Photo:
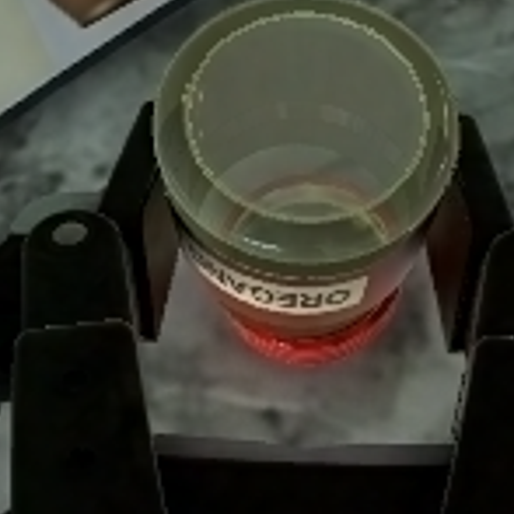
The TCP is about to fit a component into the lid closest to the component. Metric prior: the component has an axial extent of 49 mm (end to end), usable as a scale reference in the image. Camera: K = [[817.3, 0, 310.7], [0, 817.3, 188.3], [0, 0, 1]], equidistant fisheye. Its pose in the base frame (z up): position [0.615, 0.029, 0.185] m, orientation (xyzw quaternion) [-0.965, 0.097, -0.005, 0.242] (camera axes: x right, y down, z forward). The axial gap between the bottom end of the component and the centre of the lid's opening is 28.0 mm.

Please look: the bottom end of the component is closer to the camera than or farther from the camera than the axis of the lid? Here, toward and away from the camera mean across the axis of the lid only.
closer
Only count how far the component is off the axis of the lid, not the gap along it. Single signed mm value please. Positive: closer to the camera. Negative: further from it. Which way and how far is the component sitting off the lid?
8
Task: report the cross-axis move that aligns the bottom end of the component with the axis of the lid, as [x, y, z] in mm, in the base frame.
[2.2, 7.5, 0.0]
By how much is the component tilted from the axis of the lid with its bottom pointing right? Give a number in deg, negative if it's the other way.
-4
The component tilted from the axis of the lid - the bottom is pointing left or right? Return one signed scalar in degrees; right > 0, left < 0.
-4
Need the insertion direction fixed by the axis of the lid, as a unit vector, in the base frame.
[0.00, 0.00, -1.00]
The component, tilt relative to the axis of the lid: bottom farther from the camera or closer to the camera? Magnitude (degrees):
3° farther
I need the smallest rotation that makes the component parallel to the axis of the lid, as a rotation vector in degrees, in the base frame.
[-4, -4, 0]
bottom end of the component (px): (298,236)
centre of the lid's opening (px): (307,256)
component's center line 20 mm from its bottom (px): (300,193)
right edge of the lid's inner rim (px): (395,246)
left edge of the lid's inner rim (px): (219,266)
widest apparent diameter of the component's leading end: 207 px
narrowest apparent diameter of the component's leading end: 191 px
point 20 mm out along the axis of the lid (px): (303,218)
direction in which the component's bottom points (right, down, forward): [-0.04, 0.42, 0.91]
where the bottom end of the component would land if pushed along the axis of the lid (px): (304,288)
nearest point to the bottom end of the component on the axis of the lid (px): (302,200)
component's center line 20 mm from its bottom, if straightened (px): (292,187)
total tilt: 5°
